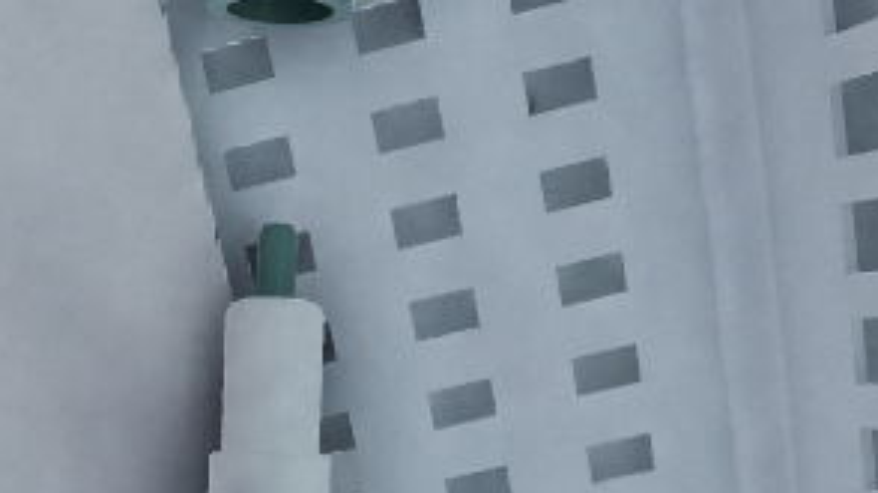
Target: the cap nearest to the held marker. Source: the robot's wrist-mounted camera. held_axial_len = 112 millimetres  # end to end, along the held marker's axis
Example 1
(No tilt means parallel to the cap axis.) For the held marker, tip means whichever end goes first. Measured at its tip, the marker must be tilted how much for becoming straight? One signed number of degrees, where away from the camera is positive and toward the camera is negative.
-8°
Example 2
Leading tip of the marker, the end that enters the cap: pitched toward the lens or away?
Away
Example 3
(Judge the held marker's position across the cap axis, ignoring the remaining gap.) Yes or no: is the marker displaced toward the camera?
No
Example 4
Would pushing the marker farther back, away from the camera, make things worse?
Yes
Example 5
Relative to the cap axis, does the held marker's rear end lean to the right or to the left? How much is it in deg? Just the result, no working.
0 degrees
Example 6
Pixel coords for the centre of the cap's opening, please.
[280, 10]
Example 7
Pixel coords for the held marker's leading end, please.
[278, 221]
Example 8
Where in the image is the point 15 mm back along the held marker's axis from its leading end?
[272, 374]
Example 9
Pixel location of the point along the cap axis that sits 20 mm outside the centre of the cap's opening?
[273, 234]
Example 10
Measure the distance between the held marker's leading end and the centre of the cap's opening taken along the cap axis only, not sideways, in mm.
18.6
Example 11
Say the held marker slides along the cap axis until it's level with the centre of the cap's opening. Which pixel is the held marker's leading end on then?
[284, 18]
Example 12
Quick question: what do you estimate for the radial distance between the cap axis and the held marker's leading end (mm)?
3.1
